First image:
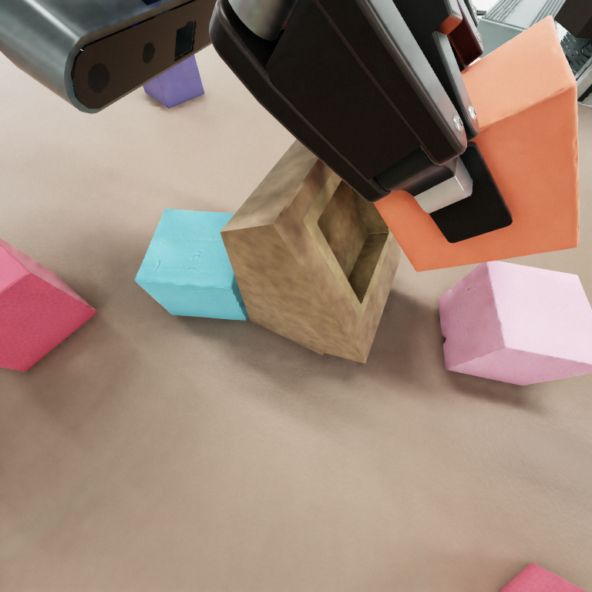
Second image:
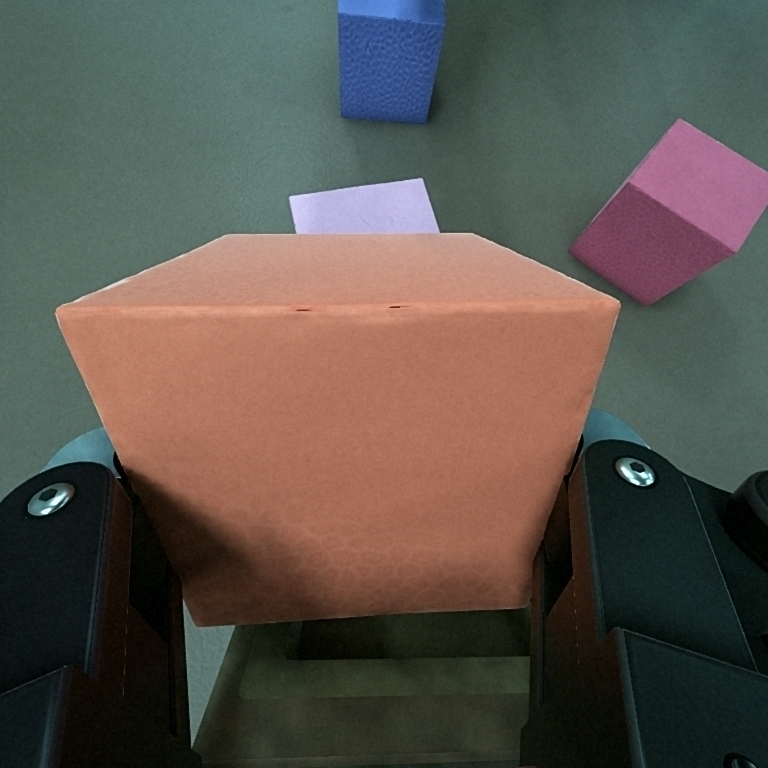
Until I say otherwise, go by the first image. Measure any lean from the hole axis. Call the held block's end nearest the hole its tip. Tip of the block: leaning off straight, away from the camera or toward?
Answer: Away
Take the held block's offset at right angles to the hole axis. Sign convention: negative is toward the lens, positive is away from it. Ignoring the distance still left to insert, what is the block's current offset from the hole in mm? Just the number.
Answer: 11.8
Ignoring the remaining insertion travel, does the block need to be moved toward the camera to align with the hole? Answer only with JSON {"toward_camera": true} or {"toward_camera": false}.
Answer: {"toward_camera": true}
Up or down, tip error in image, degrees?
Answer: Down 12°
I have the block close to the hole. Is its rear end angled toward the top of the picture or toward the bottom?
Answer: Top
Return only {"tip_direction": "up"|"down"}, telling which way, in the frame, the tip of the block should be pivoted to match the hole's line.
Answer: {"tip_direction": "up"}
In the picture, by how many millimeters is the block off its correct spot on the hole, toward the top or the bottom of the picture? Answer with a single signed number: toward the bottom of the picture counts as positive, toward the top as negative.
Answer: -14.1 mm
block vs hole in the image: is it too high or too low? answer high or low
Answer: high
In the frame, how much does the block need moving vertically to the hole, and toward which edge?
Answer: 14.1 mm, toward the bottom edge
